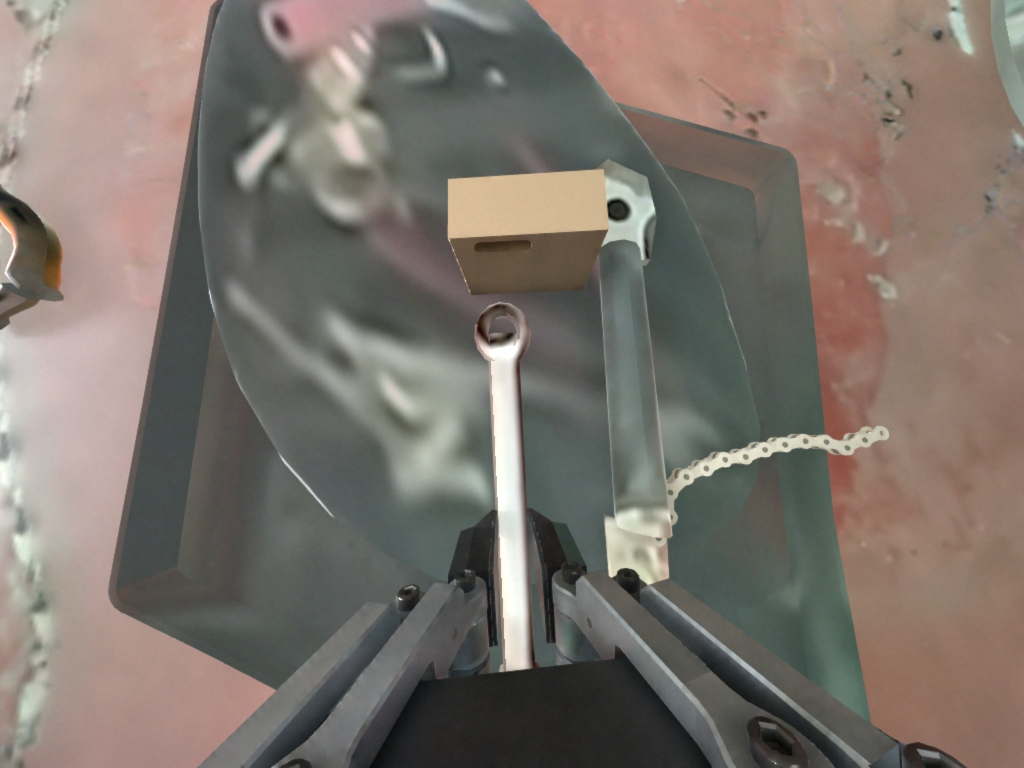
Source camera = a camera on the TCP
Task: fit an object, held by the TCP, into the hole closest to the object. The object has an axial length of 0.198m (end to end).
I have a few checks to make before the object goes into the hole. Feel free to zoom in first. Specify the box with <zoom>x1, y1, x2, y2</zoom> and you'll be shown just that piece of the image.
<zoom>360, 200, 690, 530</zoom>
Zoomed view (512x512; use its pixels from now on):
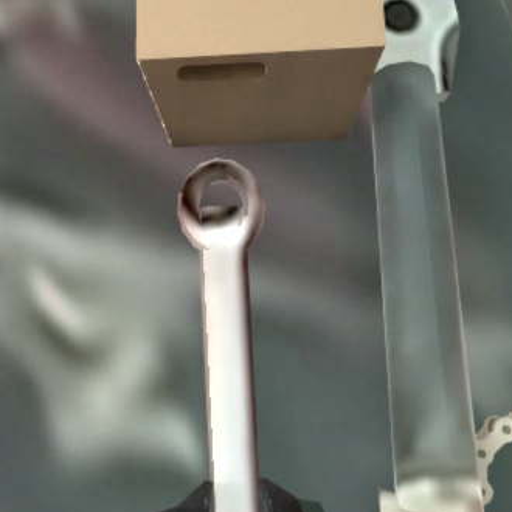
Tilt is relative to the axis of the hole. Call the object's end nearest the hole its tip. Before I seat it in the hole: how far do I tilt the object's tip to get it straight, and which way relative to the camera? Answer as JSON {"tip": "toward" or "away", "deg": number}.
{"tip": "away", "deg": 9}
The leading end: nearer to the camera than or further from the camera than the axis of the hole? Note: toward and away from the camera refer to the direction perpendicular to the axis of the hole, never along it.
further
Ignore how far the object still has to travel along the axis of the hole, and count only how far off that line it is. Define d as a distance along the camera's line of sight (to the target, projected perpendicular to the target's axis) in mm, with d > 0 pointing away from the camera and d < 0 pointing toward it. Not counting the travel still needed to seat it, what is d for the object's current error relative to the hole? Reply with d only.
3.6
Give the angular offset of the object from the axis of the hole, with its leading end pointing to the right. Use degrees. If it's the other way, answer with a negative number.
-1
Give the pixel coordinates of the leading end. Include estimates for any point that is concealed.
[217, 158]
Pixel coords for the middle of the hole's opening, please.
[221, 72]
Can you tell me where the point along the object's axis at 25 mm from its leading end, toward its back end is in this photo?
[221, 241]
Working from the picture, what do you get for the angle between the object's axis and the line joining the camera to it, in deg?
74
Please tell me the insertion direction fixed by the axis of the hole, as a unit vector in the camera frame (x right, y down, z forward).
[-0.03, -0.99, 0.16]
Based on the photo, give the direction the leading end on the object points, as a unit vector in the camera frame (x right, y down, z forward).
[-0.05, -1.00, 0.01]
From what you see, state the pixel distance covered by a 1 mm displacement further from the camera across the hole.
2.0
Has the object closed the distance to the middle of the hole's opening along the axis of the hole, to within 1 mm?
no
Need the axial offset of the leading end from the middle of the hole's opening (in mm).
25.9
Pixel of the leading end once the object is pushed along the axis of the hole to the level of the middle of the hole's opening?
[215, 79]
